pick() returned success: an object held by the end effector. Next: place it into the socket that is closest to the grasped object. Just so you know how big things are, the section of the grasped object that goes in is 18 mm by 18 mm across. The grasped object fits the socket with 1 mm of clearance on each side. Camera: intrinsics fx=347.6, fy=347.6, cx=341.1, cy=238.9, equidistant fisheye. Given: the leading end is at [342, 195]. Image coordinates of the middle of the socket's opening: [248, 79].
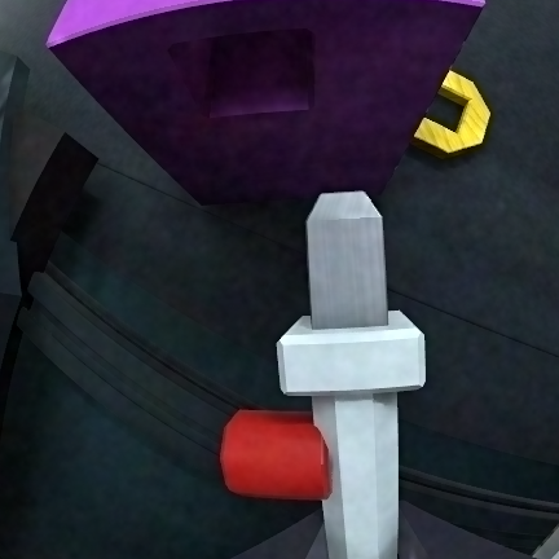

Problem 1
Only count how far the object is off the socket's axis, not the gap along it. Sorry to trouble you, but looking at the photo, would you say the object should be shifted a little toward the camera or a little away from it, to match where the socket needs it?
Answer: toward
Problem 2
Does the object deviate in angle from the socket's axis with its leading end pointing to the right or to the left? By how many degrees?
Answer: 0.0°
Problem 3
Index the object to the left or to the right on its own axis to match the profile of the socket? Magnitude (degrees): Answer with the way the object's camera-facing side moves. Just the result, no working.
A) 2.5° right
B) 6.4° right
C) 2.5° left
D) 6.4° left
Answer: B
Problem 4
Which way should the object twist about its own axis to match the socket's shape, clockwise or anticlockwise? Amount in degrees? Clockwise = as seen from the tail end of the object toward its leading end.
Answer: clockwise, 6.4°
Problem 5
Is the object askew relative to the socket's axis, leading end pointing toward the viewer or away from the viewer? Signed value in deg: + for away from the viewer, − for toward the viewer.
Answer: -7.0
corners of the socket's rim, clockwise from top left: [164, 45], [315, 28], [314, 109], [203, 118]
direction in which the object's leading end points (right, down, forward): [-0.06, -1.00, 0.07]
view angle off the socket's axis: 52.1°
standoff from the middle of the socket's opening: 18.0 mm
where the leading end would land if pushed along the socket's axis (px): [334, 92]
